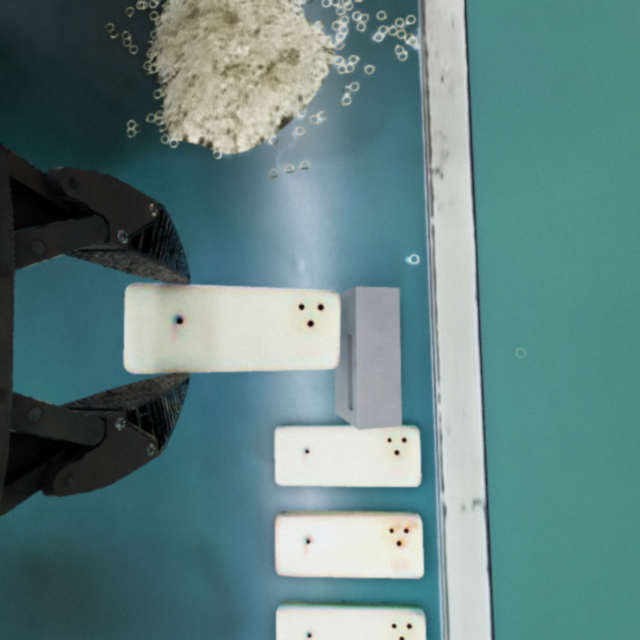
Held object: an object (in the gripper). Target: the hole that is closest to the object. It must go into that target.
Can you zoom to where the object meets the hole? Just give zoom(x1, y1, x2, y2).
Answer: zoom(140, 120, 460, 440)
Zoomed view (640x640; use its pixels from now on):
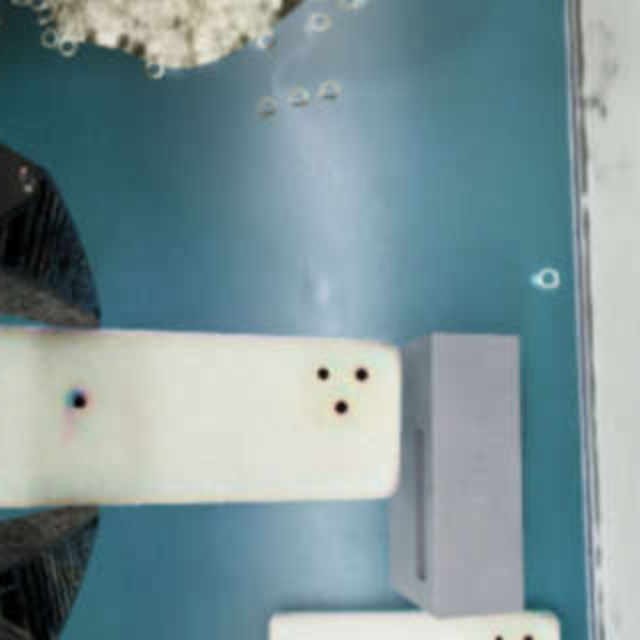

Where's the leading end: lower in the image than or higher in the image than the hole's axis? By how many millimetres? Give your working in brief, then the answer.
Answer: Leading end at (398, 419), hole at (420, 503)
Gap along the axis ≈ 10.6 mm
Pushed straight in, it lands at (429, 419)
Its miss has a component of 84.4 px toward the top of the picture
Scale that way ≈ 3.06 px/mm
Offset = 84.4 / 3.06 = 27.6 mm
So: higher, 27.6 mm

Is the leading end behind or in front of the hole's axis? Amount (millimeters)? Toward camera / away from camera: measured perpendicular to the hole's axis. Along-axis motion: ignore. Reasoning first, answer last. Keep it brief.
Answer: Leading end at (398, 419), hole at (420, 503)
Gap along the axis ≈ 10.6 mm
Pushed straight in, it lands at (429, 419)
Its miss has a component of 11.6 px toward the viewer
Scale that way ≈ 1.06 px/mm
Offset = 11.6 / 1.06 = 10.9 mm
So: in front, 10.9 mm

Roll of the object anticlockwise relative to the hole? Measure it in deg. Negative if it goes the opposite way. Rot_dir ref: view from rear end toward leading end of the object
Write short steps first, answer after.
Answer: Across its leading end, its midline runs from (397, 490) to (398, 348)
Matched to the hole, that would run from (398, 490) to (398, 348)
So it's rolled about 2° clockwise
So: -2
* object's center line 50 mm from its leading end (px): (239, 417)
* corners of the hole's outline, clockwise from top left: (414, 428), (423, 428), (425, 582), (416, 577)
